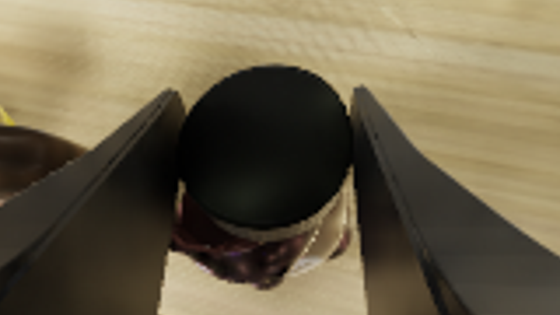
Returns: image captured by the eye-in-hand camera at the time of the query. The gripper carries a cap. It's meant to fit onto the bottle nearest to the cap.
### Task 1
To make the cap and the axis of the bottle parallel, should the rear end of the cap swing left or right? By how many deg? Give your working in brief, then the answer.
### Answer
Leading end at [267, 161]
20 mm back along its center line: [261, 139]
If it were straight, that would be at [249, 144]
The difference has a component of 12.0 px right
At about 4.72 px/mm, that's 12.0 / 4.72 = 2.5 mm
Its rear end leans asin(2.5 / 20) = 7° that way, so its leading end points left
Final answer: left, 7°

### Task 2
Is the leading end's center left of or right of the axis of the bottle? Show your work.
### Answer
Leading end at [267, 161], bottle at [209, 188]
Gap along the axis ≈ 11.5 mm
Pushed straight on, it lands at [276, 169]
Its miss has a component of 66.5 px right
Scale that way ≈ 3.71 px/mm
Offset = 66.5 / 3.71 = 17.9 mm
Final answer: right

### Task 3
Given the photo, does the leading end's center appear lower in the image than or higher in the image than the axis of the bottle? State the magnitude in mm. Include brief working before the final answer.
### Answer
Leading end at [267, 161], bottle at [209, 188]
Gap along the axis ≈ 11.5 mm
Pushed straight on, it lands at [276, 169]
Its miss has a component of 17.1 px up in the image
Scale that way ≈ 3.77 px/mm
Offset = 17.1 / 3.77 = 4.5 mm
Final answer: higher, 4.5 mm
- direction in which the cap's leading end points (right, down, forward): [0.10, 0.24, 0.97]
